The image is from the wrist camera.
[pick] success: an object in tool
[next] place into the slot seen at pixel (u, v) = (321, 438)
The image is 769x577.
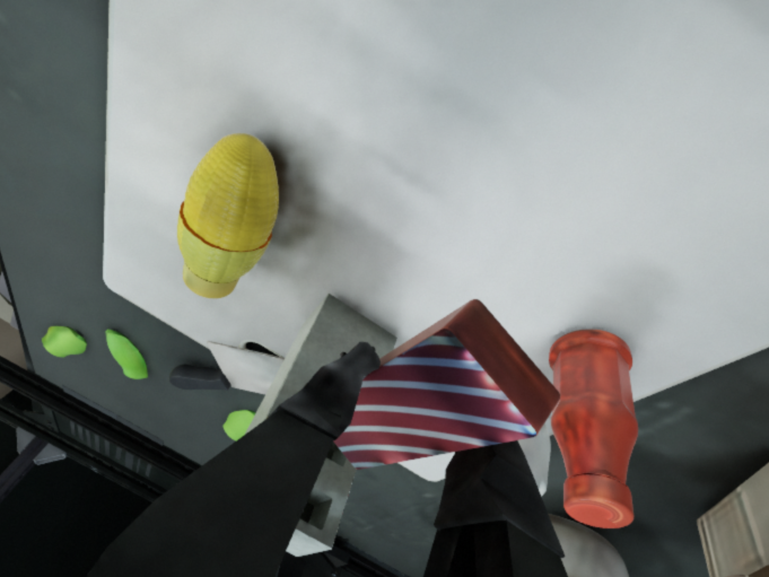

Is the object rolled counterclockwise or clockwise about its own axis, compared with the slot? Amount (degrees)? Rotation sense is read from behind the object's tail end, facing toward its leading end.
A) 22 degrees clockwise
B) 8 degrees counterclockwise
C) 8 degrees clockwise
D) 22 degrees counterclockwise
A

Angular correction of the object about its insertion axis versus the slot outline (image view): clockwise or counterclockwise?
counterclockwise

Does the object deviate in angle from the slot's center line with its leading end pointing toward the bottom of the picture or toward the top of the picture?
up

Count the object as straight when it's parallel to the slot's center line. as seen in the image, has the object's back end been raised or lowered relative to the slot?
it's been lowered.

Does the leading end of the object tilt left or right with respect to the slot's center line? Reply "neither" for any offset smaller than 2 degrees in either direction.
right

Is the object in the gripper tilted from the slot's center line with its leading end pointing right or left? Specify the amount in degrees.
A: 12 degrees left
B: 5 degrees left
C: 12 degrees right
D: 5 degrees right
D

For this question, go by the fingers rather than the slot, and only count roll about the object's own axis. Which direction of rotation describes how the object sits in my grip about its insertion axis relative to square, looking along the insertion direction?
Clockwise

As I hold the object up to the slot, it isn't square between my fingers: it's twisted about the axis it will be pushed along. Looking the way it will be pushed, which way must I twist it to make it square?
Counterclockwise

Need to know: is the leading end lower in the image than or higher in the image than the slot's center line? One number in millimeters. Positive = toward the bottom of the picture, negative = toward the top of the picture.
+8.8

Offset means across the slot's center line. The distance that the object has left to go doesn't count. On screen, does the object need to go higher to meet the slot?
Yes
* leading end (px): (343, 429)
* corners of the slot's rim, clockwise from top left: (300, 410), (352, 440), (343, 467), (289, 436)
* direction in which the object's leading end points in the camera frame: [-0.38, 0.38, 0.85]
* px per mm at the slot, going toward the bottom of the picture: 2.4
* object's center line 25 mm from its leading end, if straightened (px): (384, 402)
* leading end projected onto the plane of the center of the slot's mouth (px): (300, 457)
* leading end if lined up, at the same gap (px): (366, 409)
